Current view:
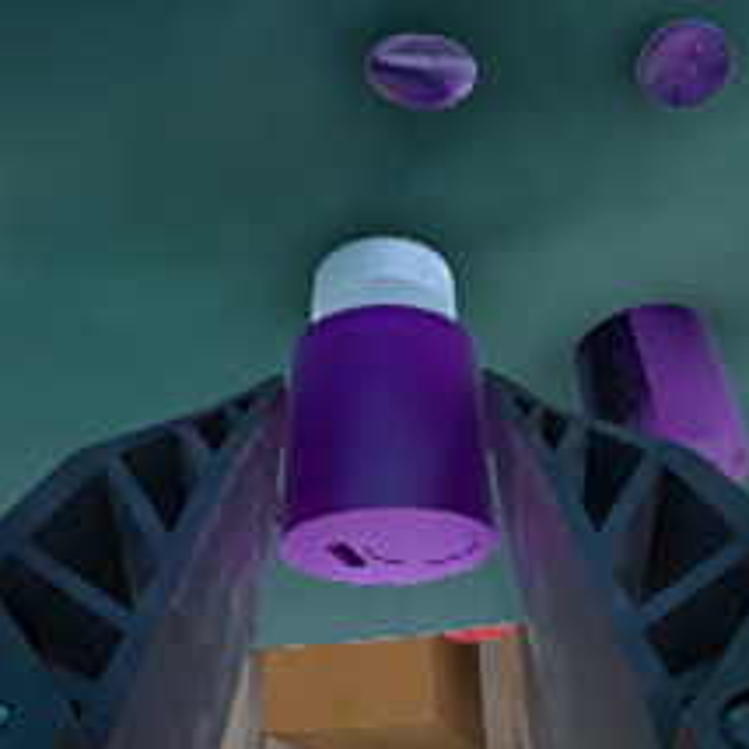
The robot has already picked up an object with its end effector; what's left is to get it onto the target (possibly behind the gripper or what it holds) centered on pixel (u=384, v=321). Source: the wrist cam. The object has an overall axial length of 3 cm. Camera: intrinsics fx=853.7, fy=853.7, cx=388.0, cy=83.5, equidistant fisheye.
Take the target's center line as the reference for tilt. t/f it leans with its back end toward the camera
false
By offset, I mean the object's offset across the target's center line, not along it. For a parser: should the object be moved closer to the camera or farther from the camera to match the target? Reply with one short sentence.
It should be moved farther from the camera.
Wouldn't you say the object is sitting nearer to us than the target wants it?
Yes
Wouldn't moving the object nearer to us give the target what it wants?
No
